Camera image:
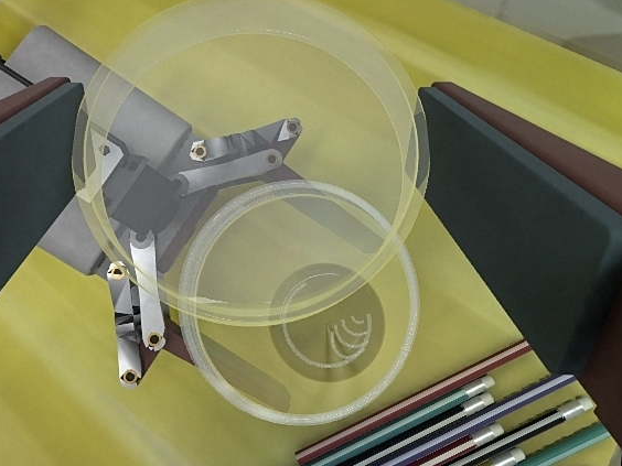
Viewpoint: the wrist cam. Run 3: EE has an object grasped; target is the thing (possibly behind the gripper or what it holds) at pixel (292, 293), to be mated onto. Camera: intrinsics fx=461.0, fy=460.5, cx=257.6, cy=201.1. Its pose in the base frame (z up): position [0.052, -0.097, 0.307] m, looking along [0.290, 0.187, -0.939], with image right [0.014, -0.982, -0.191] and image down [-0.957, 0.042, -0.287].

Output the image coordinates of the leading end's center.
(251, 162)
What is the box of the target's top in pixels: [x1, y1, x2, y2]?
[178, 178, 419, 423]
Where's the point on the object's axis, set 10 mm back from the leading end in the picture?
(251, 145)
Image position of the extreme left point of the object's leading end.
(93, 163)
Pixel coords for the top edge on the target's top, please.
(289, 178)
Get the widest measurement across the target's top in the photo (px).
247 px
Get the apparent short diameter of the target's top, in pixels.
239 px
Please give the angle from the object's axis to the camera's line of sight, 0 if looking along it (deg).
21°
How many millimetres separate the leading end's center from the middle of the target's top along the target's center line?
Can't tell exactly when looking along the axis: roughly 24 to 38 mm. A look from the side would settle it.
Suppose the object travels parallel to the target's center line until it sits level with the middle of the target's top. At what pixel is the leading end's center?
(274, 202)
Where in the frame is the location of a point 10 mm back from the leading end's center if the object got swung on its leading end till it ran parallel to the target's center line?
(242, 145)
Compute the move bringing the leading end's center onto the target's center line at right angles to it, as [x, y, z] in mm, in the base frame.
[-26.0, -5.1, 0.0]
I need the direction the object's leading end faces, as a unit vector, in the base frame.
[0.01, 0.19, -0.98]
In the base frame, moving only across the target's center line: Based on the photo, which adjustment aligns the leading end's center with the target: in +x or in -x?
-x
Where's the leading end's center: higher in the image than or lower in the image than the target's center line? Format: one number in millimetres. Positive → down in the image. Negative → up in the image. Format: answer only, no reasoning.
-26.1
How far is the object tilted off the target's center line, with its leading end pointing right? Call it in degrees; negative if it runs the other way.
-11
